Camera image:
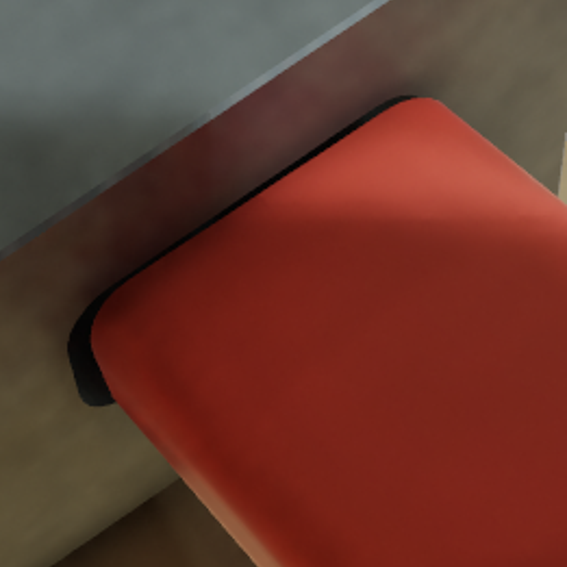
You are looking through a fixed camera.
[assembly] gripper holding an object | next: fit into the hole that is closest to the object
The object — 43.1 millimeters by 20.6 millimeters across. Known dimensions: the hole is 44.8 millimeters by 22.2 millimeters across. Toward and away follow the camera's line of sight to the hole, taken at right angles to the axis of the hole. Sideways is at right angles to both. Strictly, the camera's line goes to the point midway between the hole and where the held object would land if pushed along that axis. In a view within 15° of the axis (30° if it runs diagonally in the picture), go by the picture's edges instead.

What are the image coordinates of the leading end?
(275, 255)
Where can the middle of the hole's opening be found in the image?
(250, 255)
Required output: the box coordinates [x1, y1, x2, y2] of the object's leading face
[89, 95, 454, 404]
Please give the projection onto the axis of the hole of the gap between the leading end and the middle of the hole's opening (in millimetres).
2.2
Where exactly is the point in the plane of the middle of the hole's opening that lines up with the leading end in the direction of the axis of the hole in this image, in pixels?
(261, 241)
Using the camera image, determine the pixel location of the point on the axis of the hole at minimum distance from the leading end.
(264, 269)
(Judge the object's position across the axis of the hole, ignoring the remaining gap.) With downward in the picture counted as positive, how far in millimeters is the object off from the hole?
-1.8 mm
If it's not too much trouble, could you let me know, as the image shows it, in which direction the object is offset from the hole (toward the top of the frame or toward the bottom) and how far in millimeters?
Toward the top of the frame, 1.8 mm
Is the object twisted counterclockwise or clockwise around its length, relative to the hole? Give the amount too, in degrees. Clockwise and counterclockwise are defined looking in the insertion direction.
3 degrees counterclockwise
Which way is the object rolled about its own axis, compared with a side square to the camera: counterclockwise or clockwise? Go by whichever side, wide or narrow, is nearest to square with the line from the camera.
clockwise
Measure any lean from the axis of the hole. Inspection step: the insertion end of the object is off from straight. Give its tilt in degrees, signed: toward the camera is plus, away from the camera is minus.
-9°
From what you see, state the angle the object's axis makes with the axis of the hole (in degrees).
9
